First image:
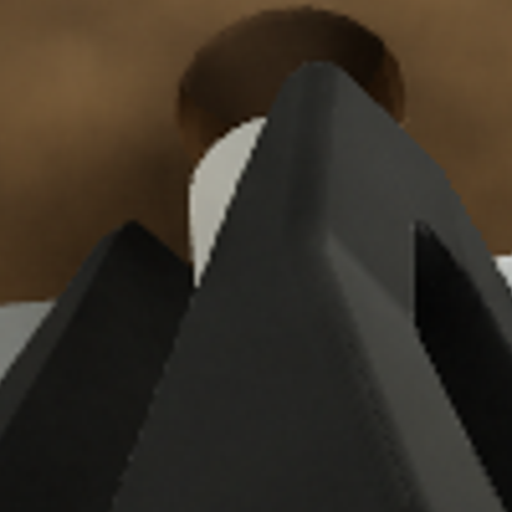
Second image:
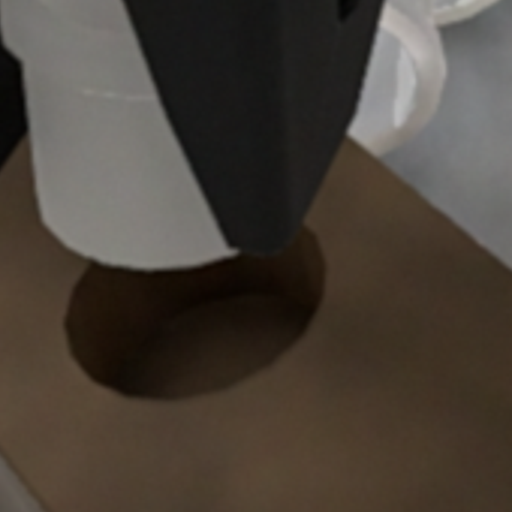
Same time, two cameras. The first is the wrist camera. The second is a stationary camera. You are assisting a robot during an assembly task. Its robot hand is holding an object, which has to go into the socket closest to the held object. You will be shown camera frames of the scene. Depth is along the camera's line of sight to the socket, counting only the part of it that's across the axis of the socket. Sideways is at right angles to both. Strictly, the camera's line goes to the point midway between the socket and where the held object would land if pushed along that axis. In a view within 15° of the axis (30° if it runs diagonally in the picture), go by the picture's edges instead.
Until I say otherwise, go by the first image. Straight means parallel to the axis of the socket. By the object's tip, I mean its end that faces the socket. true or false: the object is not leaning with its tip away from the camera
true
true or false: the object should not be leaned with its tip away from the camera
false
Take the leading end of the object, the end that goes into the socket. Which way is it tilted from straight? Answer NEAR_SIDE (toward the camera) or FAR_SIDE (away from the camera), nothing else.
NEAR_SIDE
